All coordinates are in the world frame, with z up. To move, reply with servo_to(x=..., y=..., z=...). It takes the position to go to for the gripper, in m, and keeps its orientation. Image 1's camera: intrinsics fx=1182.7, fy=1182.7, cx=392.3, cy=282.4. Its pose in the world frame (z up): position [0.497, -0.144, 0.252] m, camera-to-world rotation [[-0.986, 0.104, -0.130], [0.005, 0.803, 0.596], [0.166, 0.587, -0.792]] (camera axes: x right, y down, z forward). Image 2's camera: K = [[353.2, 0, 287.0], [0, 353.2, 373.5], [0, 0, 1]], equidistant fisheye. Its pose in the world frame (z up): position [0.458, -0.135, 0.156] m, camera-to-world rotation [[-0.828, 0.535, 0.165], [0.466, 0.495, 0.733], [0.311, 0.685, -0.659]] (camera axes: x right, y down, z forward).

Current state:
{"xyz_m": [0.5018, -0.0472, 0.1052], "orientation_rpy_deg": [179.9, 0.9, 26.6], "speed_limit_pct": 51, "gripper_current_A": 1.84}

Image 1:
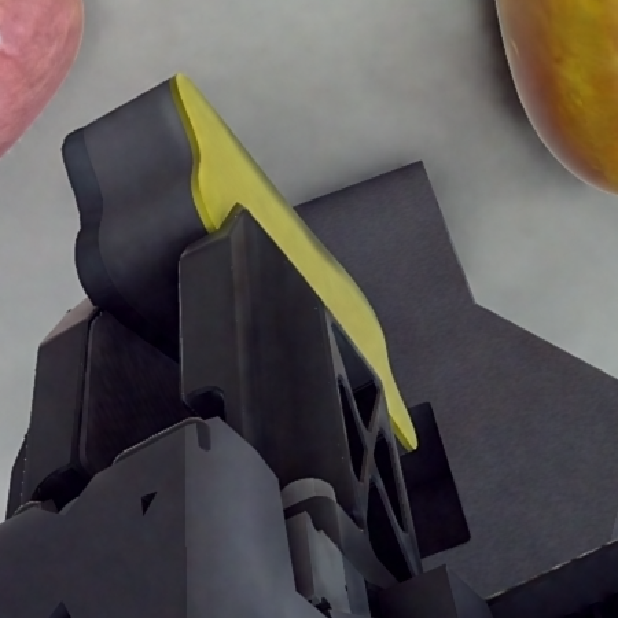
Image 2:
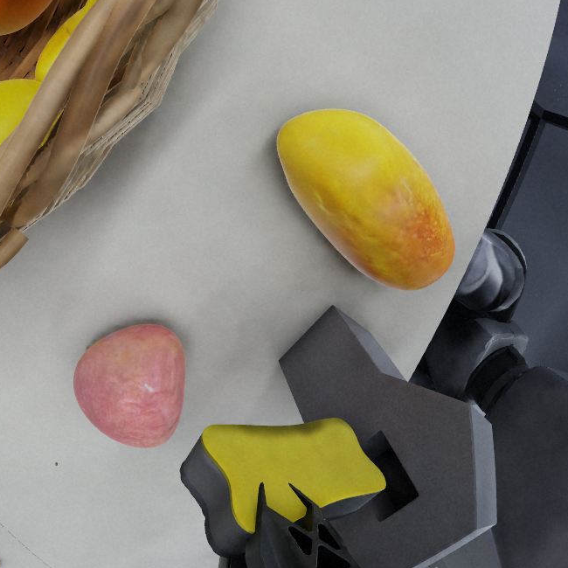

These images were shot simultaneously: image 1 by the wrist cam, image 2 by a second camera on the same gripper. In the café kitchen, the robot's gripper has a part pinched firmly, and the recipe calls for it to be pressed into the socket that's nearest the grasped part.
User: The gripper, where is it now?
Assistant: [0.5018, -0.0472, 0.1052]
